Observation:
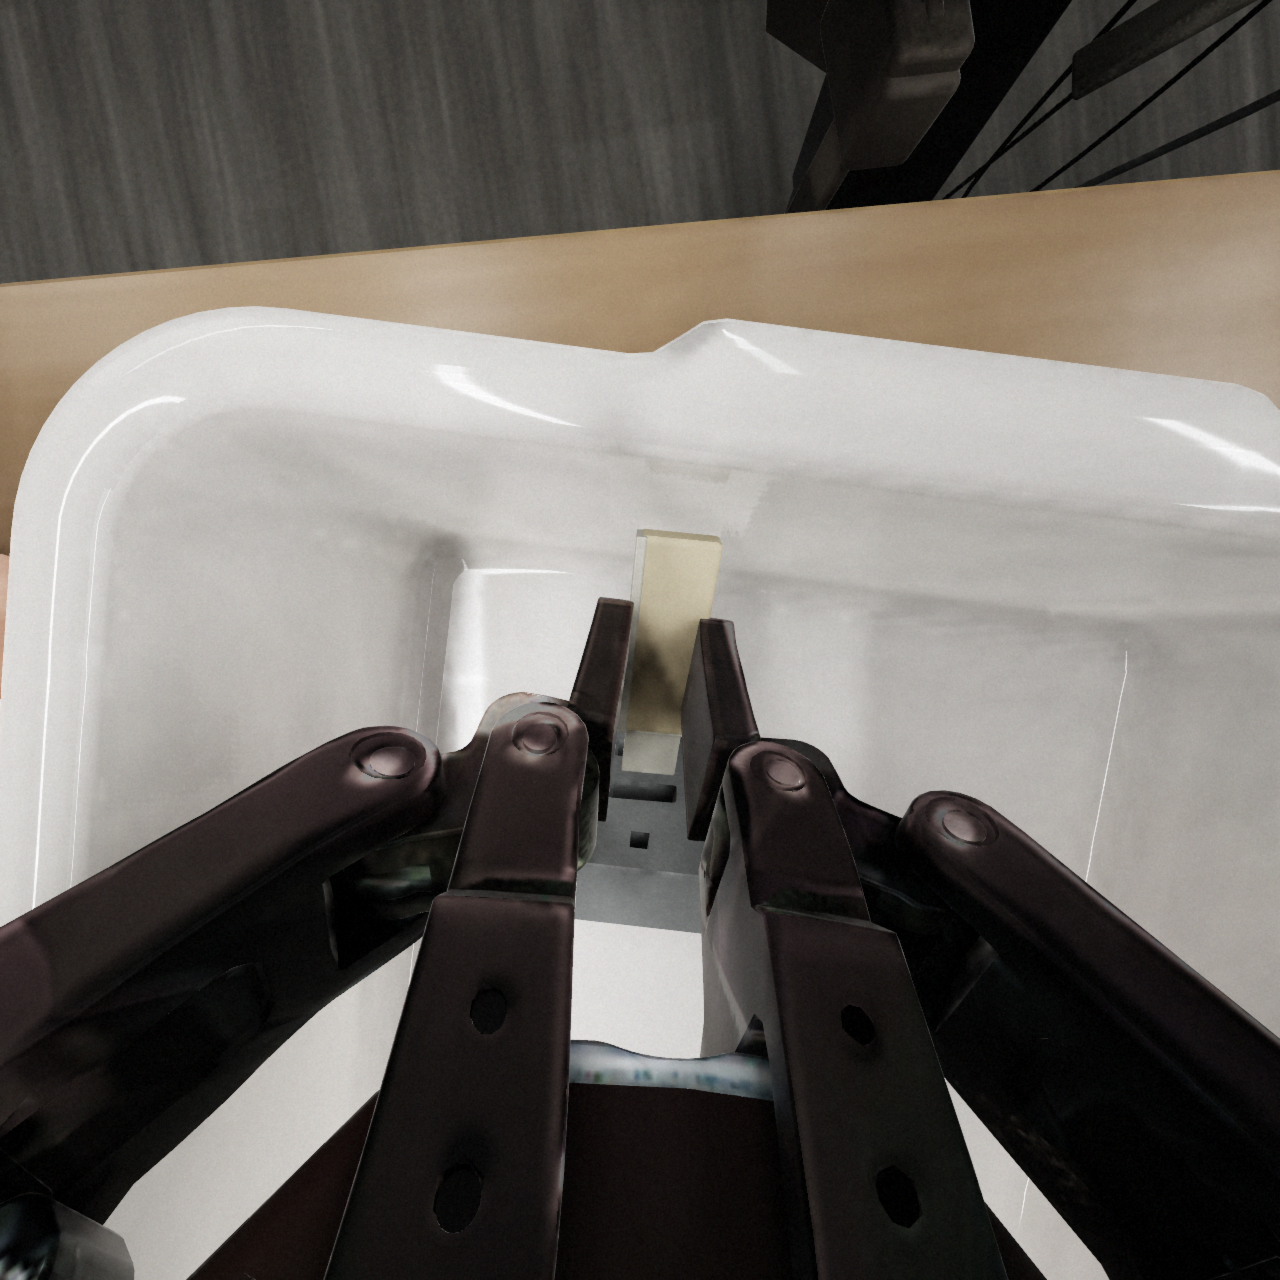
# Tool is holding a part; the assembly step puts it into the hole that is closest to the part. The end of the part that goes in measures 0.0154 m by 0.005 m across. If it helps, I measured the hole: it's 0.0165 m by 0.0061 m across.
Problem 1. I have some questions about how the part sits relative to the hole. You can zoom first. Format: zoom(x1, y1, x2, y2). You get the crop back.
zoom(400, 540, 820, 960)
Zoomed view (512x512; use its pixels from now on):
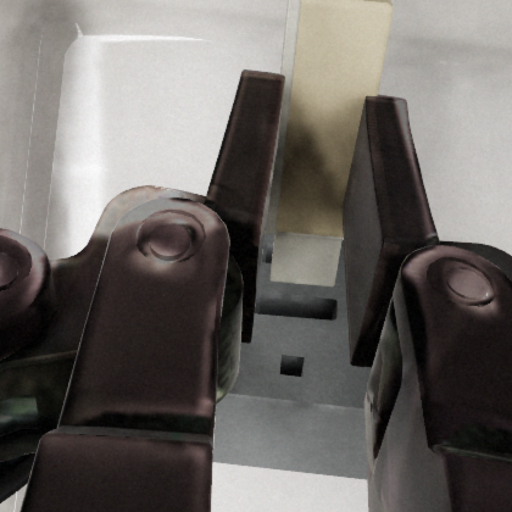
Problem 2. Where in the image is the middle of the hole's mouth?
[296, 306]
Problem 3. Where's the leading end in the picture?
[302, 278]
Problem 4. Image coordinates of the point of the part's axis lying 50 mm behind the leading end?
[335, 30]
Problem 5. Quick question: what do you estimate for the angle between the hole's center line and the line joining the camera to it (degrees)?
42°
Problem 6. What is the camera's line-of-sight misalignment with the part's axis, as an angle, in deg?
47°
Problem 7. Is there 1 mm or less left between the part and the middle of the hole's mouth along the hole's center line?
no
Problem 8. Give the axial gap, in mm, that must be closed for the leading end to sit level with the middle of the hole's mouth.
12.2 mm
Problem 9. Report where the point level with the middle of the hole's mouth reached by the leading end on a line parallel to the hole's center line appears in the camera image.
[295, 322]
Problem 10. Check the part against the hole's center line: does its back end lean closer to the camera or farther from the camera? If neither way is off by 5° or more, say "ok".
ok
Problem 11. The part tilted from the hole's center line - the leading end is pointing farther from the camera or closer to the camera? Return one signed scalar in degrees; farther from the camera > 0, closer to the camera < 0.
-3
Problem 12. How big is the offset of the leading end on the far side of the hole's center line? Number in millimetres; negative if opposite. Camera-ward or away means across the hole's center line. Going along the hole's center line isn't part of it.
-4.1
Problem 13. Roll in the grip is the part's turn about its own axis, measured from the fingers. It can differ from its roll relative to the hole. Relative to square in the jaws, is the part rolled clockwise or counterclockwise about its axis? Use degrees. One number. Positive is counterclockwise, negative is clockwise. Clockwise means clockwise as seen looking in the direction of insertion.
0
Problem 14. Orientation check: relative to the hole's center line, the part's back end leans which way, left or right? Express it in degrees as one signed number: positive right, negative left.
-1
